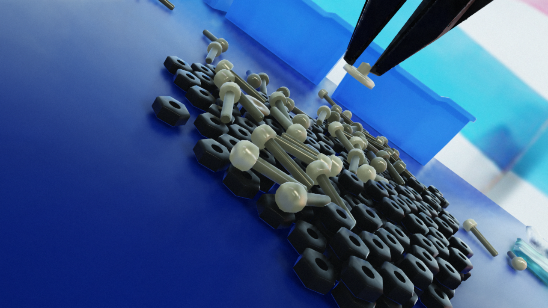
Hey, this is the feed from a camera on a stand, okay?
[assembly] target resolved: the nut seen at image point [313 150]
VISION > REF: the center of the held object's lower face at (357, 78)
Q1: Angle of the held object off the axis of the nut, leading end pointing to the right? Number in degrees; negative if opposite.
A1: 0

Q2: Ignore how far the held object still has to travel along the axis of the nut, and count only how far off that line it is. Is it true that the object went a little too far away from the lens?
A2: Yes

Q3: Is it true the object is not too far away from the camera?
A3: No

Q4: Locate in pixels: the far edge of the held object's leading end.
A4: (358, 77)

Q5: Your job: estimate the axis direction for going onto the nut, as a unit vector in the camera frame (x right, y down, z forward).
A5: [-0.56, 0.76, 0.33]

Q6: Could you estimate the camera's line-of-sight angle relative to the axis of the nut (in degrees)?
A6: 75

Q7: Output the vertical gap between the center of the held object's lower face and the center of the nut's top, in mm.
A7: 26.3

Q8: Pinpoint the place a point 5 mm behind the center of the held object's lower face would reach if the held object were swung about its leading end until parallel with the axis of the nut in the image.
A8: (367, 65)

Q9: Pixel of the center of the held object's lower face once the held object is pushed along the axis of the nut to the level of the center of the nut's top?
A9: (308, 141)
